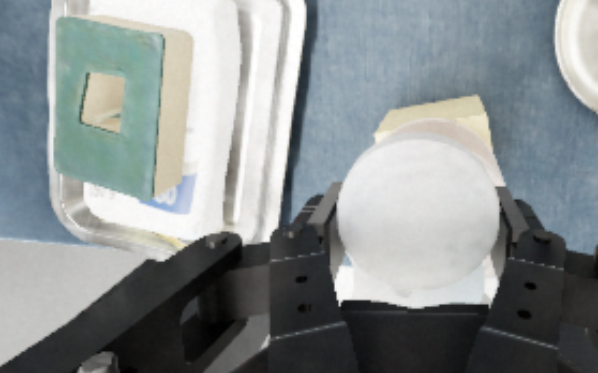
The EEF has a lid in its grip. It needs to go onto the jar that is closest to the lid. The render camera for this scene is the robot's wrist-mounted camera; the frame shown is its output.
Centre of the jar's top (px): [418, 279]
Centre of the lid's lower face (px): [418, 205]
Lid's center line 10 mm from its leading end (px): [418, 219]
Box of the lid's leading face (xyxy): [342, 132, 495, 273]
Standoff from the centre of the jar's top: 2.3 mm
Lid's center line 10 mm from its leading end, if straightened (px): [416, 219]
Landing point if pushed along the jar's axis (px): [419, 202]
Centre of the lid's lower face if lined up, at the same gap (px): [417, 283]

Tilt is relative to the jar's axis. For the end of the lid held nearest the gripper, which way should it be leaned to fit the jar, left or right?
left

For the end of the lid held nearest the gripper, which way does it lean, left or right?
right

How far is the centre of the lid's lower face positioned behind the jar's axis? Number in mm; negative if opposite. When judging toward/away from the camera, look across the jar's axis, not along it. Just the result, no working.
-29.9
